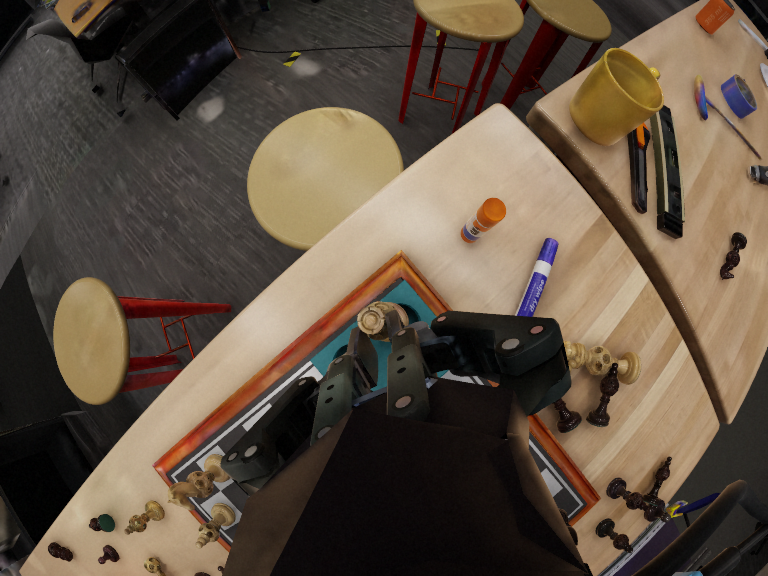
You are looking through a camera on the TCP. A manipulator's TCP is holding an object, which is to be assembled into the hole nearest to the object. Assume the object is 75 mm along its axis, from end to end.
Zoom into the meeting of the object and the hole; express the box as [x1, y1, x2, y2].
[310, 250, 440, 380]
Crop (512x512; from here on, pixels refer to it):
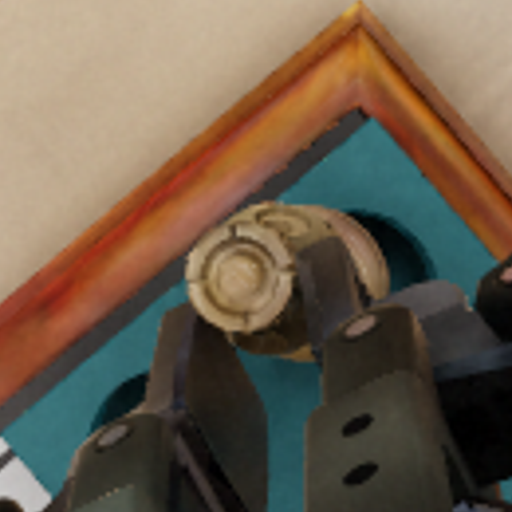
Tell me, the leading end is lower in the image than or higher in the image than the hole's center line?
higher
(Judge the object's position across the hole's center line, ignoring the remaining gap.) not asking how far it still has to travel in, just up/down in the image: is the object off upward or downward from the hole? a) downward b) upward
b
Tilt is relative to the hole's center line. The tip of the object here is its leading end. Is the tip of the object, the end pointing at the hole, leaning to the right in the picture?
Yes
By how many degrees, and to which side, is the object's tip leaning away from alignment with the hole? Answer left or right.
9.0 degrees, right
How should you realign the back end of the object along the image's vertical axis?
Tilt it down
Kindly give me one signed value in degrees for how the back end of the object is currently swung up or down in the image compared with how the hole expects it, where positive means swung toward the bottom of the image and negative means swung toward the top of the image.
-2.0°
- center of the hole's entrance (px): (357, 291)
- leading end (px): (311, 283)
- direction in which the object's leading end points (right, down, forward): [0.15, 0.12, 0.98]
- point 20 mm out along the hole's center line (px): (363, 293)
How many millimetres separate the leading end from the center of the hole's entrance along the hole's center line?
Hard to tell from nearly end-on: about 0 to 14 mm. A look from the side would settle it.
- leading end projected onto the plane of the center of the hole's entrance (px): (310, 283)
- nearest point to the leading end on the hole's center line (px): (359, 292)
